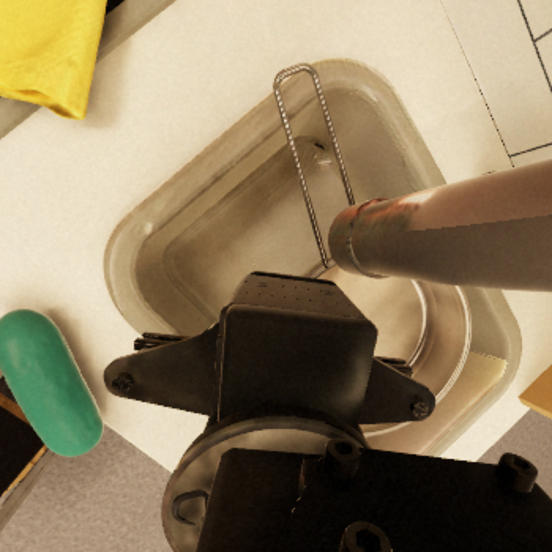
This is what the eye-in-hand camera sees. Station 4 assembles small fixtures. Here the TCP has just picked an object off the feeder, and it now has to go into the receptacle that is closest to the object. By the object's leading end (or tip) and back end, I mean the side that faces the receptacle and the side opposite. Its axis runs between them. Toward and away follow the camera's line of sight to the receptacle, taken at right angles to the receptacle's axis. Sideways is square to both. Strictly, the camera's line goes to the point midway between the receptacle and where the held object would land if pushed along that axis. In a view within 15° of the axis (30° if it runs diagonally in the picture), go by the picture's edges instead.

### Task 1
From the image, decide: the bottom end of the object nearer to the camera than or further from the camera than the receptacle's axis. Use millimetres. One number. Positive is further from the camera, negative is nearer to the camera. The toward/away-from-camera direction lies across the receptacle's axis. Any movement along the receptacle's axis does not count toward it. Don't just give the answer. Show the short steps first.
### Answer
Leading end at (356, 329), receptacle at (362, 324)
Gap along the axis ≈ 12.3 mm
Pushed straight in, it lands at (347, 324)
Its miss has a component of 13.5 px nearer to the camera
Scale that way ≈ 1.51 px/mm
Offset = 13.5 / 1.51 = 8.9 mm
Final answer: -8.9
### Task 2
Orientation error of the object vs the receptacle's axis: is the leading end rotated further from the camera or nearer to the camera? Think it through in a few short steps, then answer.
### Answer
Leading end at (356, 329)
30 mm back along its center line: (376, 352)
If it were straight, that would be at (383, 344)
The difference has a component of 1.8 px nearer to the camera
At about 1.84 px/mm, that's 1.8 / 1.84 = 1.0 mm
Its back end leans asin(1.0 / 30) = 2° that way, so its leading end points further from the camera
Final answer: Further
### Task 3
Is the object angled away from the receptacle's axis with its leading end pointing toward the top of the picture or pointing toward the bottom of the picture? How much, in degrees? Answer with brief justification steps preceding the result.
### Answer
Leading end at (356, 329)
30 mm back along its center line: (376, 352)
If it were straight, that would be at (383, 344)
The difference has a component of 9.5 px toward the bottom of the picture
At about 2.16 px/mm, that's 9.5 / 2.16 = 4.4 mm
Its back end leans asin(4.4 / 30) = 8° that way, so its leading end points toward the top of the picture
Final answer: Up, 8°
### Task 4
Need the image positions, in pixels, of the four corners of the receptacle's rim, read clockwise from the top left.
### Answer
(101, 268), (358, 54), (526, 360), (365, 514)
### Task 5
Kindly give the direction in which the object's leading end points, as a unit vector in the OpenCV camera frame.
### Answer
[-0.18, -0.33, 0.93]
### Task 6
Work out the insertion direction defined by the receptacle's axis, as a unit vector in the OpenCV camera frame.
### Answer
[-0.28, -0.22, 0.94]
